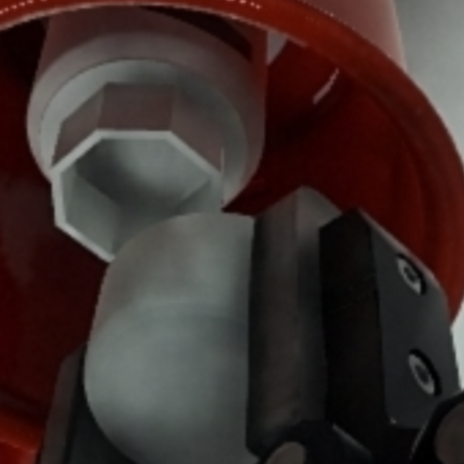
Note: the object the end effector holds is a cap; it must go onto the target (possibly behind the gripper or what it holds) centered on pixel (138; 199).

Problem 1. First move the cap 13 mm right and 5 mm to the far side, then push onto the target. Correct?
No. That move goes the wrong way. Tilt the cap's tail end 7° right and 4° to the far side, pivoting on its leading end. Move the cap 13 mm left and 5 mm to the far side. Then guide it straight on.
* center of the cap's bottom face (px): (225, 318)
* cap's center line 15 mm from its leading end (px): (206, 400)
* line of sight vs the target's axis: 38°
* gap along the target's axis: 29 mm
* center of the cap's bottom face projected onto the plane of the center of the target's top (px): (231, 178)
